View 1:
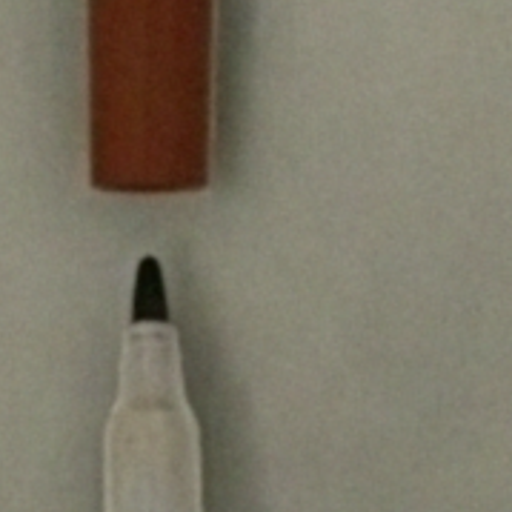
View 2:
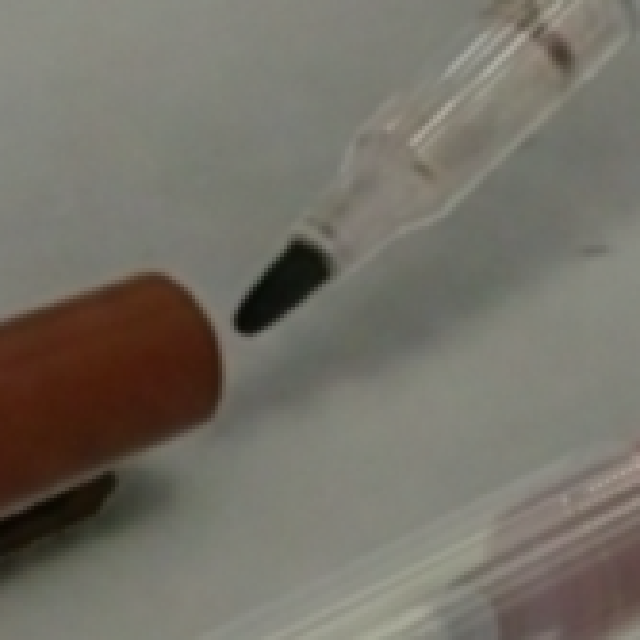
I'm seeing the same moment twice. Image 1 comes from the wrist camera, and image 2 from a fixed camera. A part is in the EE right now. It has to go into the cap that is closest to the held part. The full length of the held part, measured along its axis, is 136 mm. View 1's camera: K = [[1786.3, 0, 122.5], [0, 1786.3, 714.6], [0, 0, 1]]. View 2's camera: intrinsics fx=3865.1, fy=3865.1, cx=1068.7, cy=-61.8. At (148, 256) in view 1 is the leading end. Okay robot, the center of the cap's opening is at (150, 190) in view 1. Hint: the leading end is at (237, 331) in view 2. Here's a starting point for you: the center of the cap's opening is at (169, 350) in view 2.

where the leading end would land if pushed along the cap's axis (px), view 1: (149, 190)
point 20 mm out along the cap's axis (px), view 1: (149, 418)
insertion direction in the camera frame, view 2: [-0.59, 0.22, -0.77]
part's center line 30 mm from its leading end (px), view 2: (526, 52)
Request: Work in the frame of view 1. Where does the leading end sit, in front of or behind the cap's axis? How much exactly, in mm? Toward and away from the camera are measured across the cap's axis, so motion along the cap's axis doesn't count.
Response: behind, 0.5 mm
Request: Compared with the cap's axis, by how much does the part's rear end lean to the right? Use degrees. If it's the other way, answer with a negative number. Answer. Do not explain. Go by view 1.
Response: 1
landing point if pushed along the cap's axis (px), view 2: (170, 357)
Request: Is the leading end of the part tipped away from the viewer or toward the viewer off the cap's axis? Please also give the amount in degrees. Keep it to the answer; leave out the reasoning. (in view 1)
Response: away, 24°
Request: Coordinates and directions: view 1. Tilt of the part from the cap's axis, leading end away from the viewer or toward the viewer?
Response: away
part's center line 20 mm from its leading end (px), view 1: (152, 469)
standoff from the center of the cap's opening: 5.7 mm
